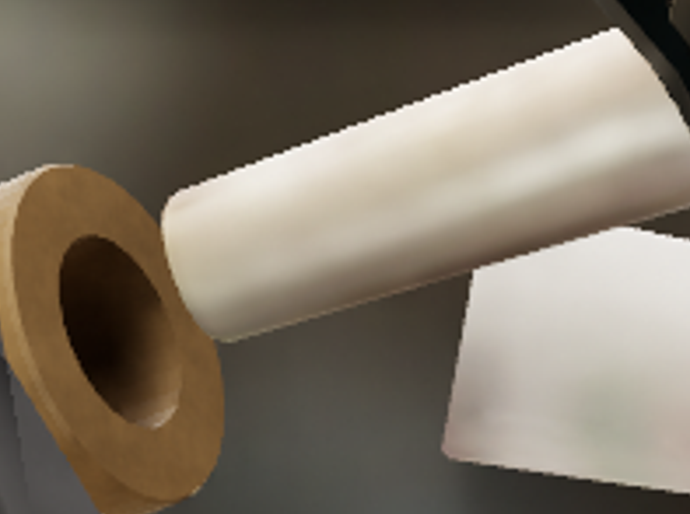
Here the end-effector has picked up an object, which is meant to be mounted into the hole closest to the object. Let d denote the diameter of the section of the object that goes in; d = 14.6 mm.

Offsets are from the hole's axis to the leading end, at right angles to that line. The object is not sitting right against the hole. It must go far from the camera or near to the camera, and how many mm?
Near to the camera, by 3.5 mm.
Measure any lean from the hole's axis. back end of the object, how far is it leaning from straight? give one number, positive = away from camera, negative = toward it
+12°
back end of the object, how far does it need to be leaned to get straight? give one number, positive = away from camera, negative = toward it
-12°
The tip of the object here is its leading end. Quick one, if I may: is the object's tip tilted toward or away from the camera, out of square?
Toward
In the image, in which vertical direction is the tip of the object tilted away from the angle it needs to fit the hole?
Up
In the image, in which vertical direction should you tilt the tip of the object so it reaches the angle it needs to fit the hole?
Down
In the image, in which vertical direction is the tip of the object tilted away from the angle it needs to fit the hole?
Up
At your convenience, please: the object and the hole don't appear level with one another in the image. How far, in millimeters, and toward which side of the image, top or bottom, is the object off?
Toward the top, 2.4 mm
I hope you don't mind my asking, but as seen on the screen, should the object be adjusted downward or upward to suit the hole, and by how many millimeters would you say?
Downward, 2.4 mm
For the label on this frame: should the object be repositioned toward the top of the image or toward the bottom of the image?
Bottom
